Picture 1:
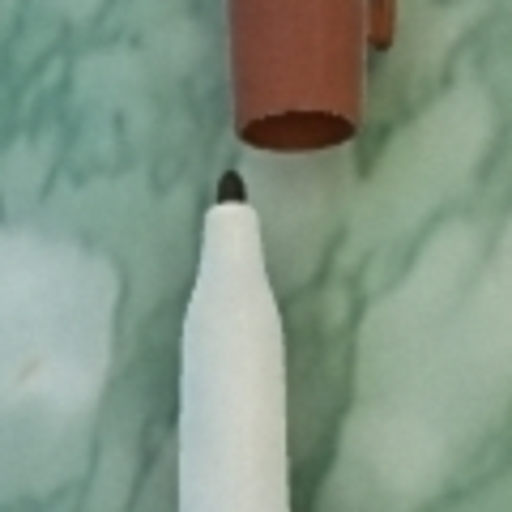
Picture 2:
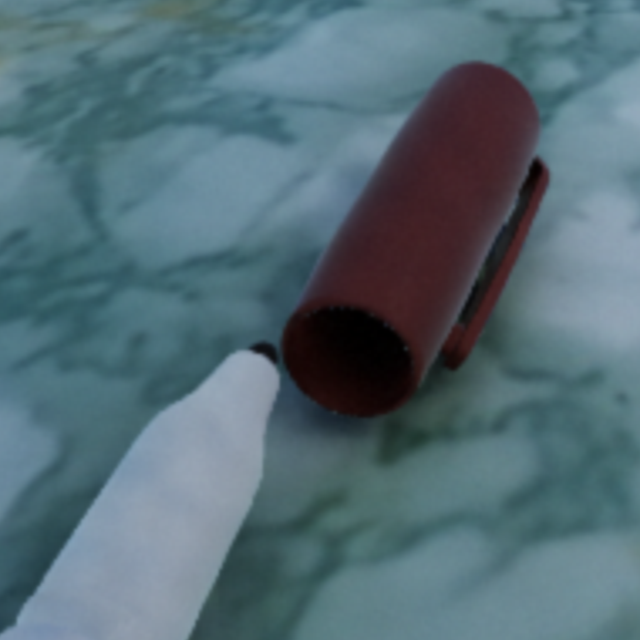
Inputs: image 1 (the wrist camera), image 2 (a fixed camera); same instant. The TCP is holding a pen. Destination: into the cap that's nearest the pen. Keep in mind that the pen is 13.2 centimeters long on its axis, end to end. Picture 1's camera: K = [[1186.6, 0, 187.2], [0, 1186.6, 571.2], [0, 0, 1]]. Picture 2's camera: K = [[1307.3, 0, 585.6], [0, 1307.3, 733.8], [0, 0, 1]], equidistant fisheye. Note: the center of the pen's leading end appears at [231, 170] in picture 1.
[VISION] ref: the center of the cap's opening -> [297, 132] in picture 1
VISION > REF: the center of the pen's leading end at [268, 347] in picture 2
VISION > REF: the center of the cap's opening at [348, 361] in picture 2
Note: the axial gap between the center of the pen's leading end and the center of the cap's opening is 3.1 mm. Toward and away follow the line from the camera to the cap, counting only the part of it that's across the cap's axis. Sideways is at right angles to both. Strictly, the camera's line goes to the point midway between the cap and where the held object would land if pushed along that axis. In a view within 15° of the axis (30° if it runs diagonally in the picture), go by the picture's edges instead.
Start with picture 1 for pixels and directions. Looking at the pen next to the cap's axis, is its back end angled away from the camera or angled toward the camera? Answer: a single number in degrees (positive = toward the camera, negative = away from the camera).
3
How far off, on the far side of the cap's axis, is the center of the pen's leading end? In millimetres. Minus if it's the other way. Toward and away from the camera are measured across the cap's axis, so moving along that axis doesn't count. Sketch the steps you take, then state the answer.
Picture 1: leading end at [231, 170], cap at [297, 132]
Picture 2: leading end at [268, 347], cap at [348, 361]
Let g be the gap along the axis, d the offset away from picture 1's camera, and s the offset to the right in picture 1
s ≈ -5.4 mm
In picture 1 it looks 2.7 mm out along the axis: 0.95 g + 0.33 d + 0.01 s = 2.7
In picture 2 it looks 1.6 mm out along the axis: 0.65 g + 0.76 d = 1.6
Solving: g = 3.1 mm, d = -0.5 mm
Answer: -0.5
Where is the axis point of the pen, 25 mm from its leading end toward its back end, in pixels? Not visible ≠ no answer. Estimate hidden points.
[233, 476]
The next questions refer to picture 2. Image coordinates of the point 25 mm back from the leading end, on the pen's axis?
[126, 590]
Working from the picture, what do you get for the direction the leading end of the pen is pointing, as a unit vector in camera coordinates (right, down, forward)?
[0.15, -0.75, 0.65]
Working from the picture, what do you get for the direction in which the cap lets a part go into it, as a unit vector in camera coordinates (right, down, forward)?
[0.17, -0.78, 0.61]
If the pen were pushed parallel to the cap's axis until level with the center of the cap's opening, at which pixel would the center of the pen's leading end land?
[284, 322]
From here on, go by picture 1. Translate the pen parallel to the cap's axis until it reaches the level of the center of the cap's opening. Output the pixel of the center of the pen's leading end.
[230, 132]
